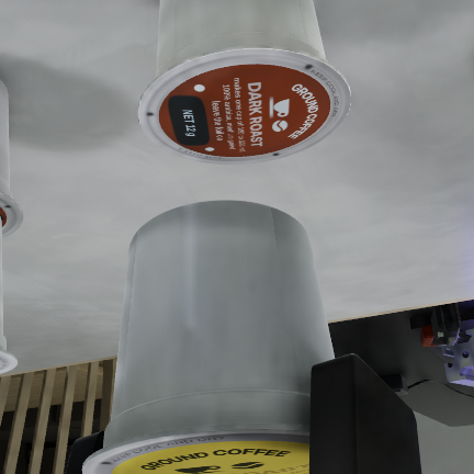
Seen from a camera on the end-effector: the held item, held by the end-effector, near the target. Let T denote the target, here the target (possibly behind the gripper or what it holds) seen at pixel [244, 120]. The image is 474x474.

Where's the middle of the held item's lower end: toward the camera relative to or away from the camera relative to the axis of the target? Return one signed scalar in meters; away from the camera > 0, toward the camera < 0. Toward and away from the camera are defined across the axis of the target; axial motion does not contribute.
-0.010
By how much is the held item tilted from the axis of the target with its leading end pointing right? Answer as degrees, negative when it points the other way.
0
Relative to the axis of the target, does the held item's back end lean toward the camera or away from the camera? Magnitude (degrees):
toward, 9 deg
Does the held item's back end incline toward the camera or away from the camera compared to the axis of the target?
toward
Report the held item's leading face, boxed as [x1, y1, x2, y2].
[129, 197, 309, 288]
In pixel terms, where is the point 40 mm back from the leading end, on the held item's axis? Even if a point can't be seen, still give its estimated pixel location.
(229, 444)
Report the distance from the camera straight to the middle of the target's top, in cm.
16.7 cm
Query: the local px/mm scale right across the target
4.2
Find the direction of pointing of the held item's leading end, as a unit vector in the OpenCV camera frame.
[-0.05, -0.86, 0.52]
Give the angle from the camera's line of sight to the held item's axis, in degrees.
60 deg
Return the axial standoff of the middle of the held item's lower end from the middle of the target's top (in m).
0.036 m
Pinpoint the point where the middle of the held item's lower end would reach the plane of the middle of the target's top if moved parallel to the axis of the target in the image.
(210, 100)
